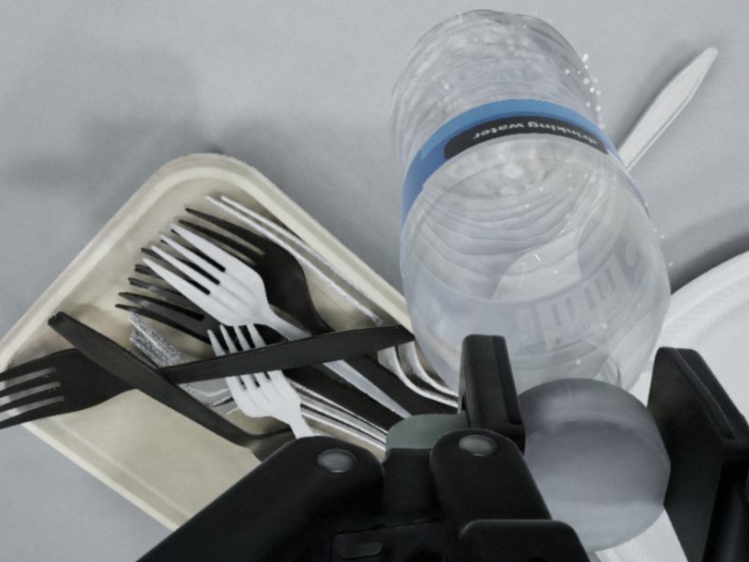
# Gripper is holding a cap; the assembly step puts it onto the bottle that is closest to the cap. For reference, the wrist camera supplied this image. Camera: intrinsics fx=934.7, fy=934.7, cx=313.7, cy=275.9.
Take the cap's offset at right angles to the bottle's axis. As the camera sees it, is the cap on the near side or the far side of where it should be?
the near side

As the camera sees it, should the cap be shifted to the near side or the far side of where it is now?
the far side
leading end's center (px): [570, 443]
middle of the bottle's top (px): [563, 417]
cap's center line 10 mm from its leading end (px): [579, 482]
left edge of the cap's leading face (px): [486, 459]
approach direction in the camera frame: [0.08, -0.49, 0.87]
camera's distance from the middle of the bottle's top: 18.7 cm
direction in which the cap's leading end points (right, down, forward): [0.08, -0.49, 0.87]
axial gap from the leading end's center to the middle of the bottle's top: 14 mm
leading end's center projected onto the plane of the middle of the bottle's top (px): [558, 396]
